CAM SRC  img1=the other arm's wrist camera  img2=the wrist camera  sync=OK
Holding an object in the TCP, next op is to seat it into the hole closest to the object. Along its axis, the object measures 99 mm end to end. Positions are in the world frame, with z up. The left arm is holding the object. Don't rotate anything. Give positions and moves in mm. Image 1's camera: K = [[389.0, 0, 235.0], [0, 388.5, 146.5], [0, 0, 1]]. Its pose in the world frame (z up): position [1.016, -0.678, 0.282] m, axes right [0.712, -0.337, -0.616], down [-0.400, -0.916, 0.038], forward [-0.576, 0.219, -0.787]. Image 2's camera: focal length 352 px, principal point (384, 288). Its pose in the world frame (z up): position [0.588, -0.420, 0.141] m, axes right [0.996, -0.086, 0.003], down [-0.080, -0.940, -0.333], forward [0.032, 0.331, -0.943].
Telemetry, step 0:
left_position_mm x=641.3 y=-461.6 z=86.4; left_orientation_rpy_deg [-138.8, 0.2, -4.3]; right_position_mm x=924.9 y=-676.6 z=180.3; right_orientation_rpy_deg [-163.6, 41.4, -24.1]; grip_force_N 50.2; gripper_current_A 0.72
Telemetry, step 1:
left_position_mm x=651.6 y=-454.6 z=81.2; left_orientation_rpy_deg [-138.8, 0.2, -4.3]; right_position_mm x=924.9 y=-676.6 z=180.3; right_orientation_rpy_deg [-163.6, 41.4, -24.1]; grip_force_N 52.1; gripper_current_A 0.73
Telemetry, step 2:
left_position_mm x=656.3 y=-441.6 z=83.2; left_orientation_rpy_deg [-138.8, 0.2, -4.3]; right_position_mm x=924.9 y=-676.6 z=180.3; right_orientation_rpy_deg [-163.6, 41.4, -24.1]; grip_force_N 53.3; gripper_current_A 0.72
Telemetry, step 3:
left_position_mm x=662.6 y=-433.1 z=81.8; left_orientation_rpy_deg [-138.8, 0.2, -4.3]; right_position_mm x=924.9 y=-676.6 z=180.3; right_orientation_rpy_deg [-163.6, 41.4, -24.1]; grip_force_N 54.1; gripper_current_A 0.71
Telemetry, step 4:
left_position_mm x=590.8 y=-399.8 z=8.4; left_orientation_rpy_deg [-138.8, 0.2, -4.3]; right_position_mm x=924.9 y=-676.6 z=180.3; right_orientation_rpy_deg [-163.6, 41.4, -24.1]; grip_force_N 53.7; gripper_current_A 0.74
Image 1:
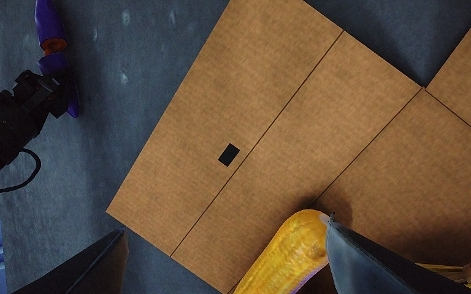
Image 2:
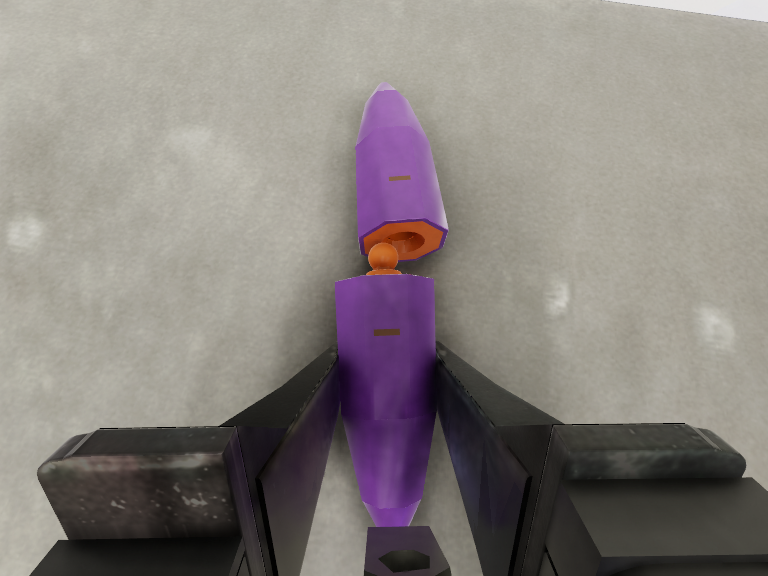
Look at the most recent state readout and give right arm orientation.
[-163.6, 41.4, -24.1]
